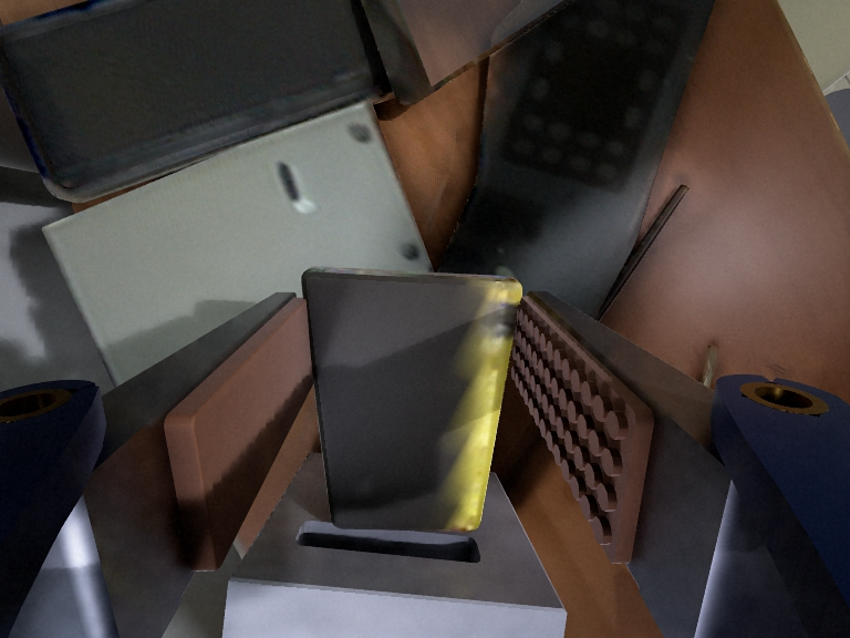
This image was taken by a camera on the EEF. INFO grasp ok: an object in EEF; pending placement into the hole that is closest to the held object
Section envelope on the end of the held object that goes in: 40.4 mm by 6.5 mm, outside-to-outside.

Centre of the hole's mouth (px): [389, 540]
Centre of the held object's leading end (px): [406, 524]
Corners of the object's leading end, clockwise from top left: [336, 514], [475, 516], [478, 535], [332, 532]
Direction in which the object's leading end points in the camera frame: [-0.04, 0.96, 0.29]
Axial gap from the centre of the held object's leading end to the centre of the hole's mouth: 3 mm
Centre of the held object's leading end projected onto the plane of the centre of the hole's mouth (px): [404, 536]
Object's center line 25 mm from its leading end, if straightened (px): [418, 429]
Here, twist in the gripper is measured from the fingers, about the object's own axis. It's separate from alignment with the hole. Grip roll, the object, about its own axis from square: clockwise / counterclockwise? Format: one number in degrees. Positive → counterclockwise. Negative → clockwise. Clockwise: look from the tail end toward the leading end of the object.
0
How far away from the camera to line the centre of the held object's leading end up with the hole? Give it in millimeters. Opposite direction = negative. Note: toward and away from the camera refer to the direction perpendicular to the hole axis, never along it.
-3
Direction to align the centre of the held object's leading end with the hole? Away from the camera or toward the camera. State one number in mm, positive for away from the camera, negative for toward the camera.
-3
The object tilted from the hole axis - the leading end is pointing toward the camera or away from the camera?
Away
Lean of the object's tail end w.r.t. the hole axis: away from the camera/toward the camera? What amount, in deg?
15° toward
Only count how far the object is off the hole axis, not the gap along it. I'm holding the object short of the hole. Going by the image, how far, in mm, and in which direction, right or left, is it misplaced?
4 mm, right
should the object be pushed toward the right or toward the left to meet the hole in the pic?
toward the left
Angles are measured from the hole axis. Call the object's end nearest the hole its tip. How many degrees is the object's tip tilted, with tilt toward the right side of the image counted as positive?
5°
